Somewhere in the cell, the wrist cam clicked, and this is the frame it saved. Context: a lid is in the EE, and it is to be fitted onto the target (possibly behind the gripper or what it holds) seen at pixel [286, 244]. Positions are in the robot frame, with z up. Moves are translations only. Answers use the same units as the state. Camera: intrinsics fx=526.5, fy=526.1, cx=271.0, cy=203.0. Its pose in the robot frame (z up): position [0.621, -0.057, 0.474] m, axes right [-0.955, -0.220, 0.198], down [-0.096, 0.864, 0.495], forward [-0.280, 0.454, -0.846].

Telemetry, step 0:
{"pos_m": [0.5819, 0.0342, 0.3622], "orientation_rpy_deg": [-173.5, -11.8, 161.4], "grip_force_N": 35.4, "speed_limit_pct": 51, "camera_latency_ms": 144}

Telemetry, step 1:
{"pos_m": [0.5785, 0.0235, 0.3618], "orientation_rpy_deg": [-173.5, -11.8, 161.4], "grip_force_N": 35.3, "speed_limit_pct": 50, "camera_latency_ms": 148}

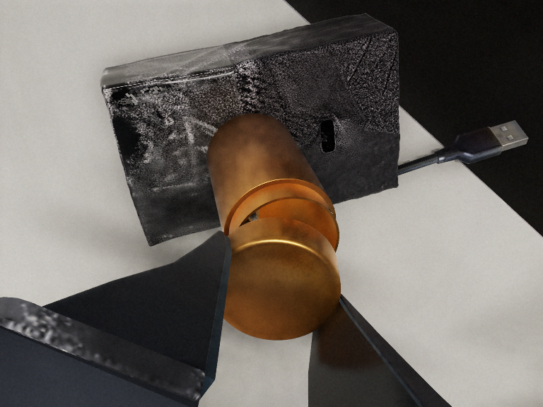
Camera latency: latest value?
148 ms
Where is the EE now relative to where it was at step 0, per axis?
[-0.0034, -0.0107, -0.0004]
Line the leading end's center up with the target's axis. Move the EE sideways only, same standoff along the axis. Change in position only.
[-0.0031, -0.0048, 0.0000]
